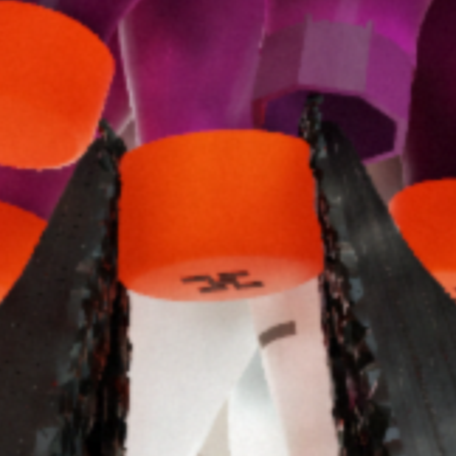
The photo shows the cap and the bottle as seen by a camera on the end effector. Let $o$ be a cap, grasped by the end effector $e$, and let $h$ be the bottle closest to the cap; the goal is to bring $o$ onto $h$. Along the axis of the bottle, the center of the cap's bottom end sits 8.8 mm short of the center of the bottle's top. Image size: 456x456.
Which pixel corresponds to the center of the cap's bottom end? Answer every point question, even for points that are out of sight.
[217, 166]
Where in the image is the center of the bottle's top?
[328, 127]
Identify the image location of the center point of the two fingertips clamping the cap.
[217, 145]
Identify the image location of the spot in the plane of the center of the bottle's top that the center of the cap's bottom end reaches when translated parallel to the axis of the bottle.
[228, 113]
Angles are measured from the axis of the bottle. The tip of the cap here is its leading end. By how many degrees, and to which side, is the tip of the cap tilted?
13.6° to the left
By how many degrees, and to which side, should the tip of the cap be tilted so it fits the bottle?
13.6° to the right
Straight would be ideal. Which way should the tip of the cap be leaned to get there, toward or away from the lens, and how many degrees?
Away from the lens, 7.7°
